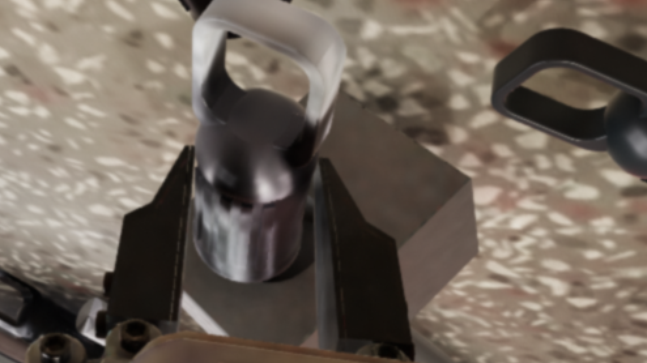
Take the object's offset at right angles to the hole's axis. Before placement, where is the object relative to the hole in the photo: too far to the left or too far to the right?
It's too far to the left.
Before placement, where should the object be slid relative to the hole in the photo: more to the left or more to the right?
It should be slid more to the right.
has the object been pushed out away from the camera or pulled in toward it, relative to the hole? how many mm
pulled in toward the camera, 5.0 mm
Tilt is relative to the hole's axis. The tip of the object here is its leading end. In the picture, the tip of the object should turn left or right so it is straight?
right
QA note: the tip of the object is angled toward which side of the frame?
Left
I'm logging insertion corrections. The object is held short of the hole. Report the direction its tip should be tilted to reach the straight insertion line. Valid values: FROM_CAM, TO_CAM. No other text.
TO_CAM
